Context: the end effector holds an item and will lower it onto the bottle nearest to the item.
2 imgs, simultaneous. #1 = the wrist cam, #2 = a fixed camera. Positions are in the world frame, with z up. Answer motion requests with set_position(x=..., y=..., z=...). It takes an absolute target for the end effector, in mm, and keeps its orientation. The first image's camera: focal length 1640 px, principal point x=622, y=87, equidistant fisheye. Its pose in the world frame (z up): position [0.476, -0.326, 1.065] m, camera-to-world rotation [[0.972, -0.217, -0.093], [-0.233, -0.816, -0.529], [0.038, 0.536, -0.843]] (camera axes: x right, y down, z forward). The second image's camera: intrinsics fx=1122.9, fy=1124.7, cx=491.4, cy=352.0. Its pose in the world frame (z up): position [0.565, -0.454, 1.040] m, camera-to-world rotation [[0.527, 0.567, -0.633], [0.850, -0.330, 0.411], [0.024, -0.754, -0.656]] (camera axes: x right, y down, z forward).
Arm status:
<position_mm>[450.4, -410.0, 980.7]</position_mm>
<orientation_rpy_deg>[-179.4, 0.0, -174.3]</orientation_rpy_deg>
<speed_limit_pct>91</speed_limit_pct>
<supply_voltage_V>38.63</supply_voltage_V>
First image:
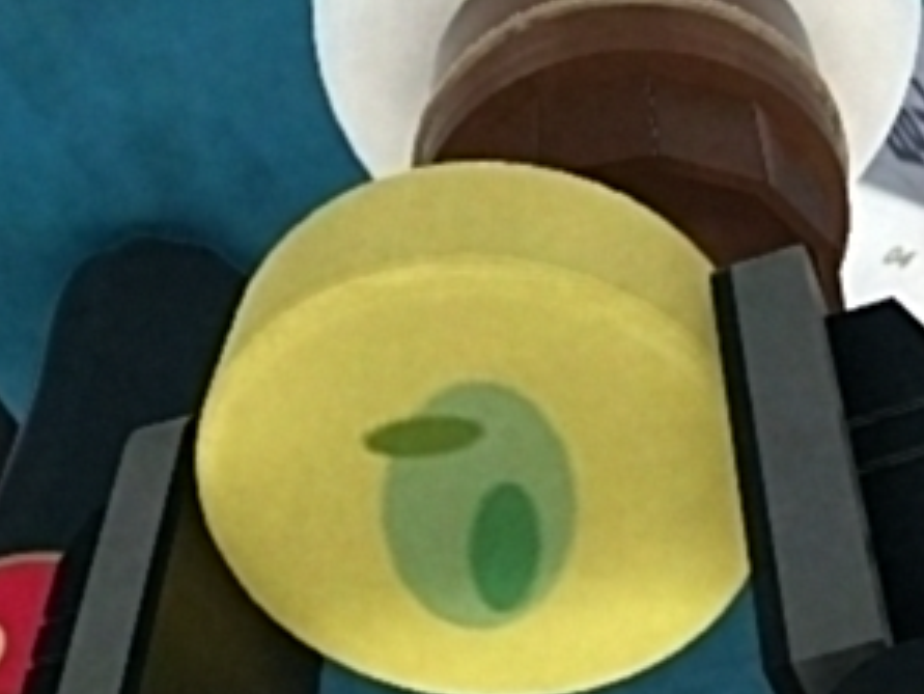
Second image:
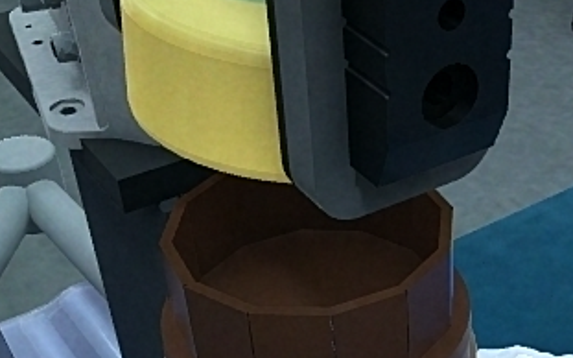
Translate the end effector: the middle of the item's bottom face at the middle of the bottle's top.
set_position(x=461.2, y=-414.9, z=971.8)
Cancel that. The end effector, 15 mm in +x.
set_position(x=465.4, y=-410.0, z=980.7)
